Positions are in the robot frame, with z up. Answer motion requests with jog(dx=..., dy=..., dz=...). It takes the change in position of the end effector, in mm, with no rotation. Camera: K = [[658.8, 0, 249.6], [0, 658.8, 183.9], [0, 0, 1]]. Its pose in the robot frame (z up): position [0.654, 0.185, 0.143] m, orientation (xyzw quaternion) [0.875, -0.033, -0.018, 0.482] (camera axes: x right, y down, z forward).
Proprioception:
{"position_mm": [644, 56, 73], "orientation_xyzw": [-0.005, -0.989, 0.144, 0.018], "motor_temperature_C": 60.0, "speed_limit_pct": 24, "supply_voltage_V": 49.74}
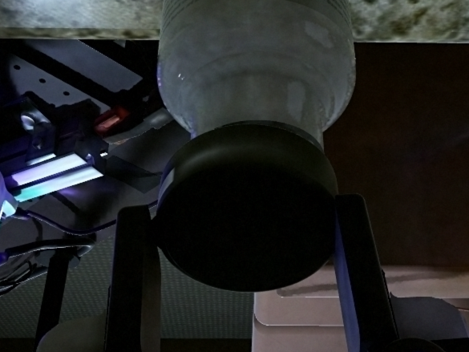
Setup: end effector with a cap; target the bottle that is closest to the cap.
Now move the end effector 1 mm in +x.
jog(dx=1, dy=0, dz=0)
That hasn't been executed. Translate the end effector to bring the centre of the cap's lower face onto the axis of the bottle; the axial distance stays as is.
jog(dx=2, dy=0, dz=0)
